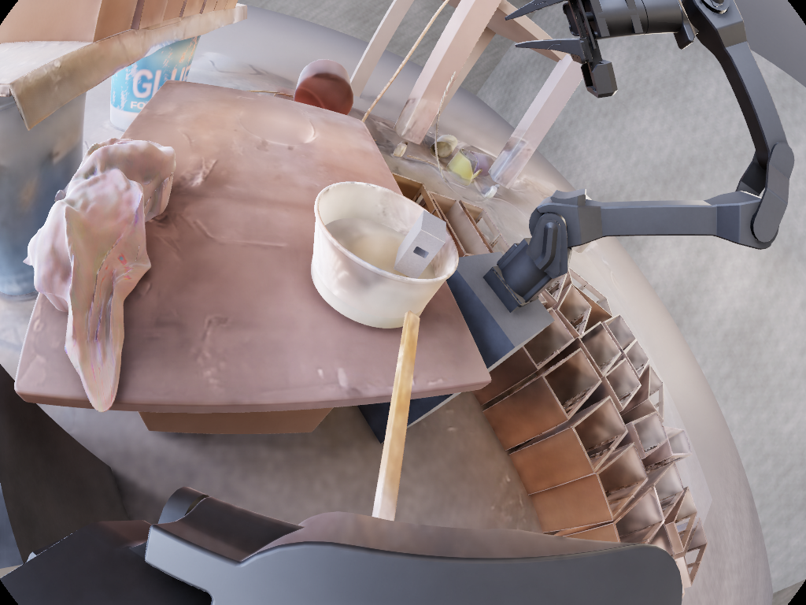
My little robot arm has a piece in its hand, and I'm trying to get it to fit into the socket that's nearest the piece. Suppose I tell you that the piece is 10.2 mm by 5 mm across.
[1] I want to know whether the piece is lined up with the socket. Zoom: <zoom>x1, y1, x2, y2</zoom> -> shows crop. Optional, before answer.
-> <zoom>290, 220, 450, 380</zoom>
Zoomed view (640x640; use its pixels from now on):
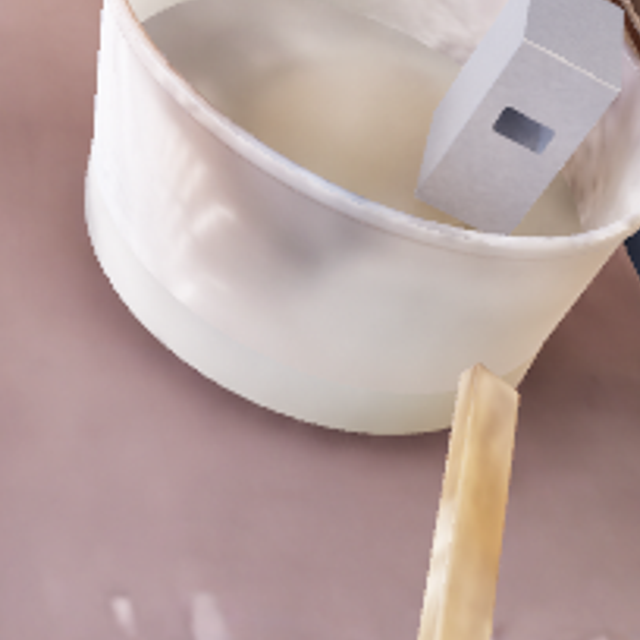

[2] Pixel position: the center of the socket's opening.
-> (523, 130)

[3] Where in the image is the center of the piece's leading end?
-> (490, 383)

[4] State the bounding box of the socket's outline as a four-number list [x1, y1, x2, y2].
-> [489, 105, 557, 155]

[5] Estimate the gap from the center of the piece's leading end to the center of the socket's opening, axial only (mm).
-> 74.9 mm

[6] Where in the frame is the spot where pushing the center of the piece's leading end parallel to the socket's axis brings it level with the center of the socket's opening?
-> (525, 130)

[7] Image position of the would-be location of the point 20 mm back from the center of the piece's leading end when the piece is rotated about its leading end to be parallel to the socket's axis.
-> (477, 472)

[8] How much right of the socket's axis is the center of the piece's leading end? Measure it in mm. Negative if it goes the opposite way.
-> 0.4

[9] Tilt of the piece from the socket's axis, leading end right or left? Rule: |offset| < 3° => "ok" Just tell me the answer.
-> ok

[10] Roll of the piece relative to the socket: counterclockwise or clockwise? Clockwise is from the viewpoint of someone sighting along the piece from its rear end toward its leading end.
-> clockwise

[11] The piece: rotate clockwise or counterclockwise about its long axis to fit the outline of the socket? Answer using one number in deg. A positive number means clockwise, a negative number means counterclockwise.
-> -14.2

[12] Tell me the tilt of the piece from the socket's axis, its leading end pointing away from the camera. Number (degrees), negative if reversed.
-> 0.9

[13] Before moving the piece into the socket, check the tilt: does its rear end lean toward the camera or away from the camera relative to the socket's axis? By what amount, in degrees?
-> toward, 0.9°
